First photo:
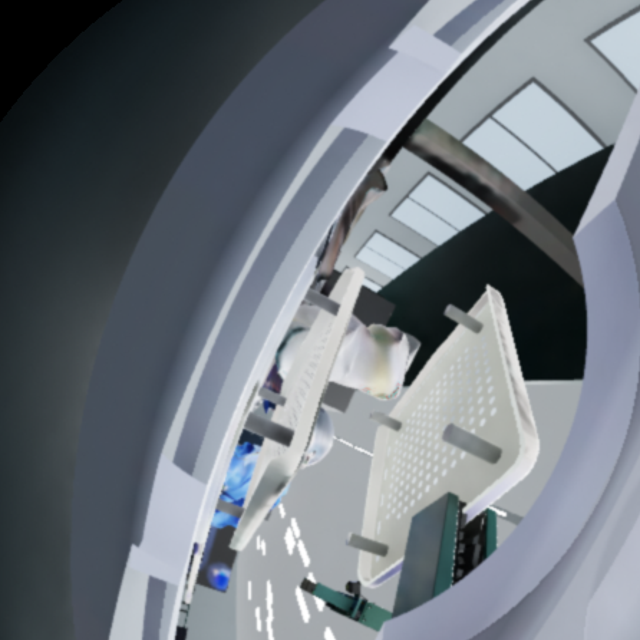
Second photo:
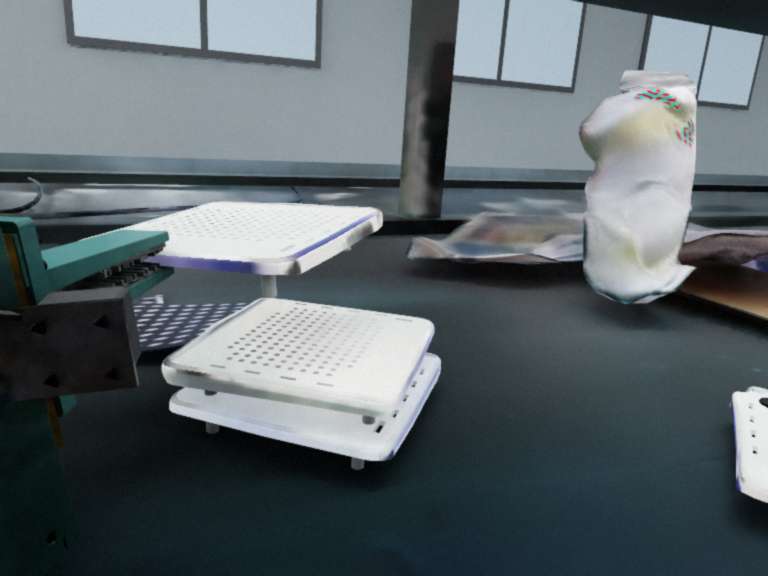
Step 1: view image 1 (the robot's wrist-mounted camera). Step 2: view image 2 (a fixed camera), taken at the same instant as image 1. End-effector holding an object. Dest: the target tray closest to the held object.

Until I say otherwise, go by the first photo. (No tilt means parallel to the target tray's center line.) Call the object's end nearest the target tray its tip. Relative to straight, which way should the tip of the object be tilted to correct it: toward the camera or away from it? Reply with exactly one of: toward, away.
toward

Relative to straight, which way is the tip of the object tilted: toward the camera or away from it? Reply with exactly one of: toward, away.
away

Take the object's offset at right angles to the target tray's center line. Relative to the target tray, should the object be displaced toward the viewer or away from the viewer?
Away from the viewer

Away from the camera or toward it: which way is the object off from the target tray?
toward

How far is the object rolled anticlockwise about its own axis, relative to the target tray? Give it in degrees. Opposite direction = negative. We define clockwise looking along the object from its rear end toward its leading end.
-6.2
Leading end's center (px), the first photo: [397, 420]
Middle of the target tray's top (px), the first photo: [294, 414]
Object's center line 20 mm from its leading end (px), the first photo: [435, 437]
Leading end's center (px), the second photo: [244, 263]
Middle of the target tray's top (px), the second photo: [312, 337]
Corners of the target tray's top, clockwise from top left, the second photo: [149, 361], [258, 294], [437, 318], [397, 403]
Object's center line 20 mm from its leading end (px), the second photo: [240, 226]
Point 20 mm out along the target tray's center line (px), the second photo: [313, 302]
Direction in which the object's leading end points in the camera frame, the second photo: [0.02, 0.95, 0.32]
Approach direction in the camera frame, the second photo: [-0.06, 0.96, 0.28]
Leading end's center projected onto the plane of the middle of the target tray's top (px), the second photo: [245, 333]
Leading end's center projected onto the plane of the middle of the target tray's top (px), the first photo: [317, 383]

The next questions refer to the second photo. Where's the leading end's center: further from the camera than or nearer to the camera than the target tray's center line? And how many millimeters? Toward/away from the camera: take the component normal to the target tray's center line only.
Further, 7 mm
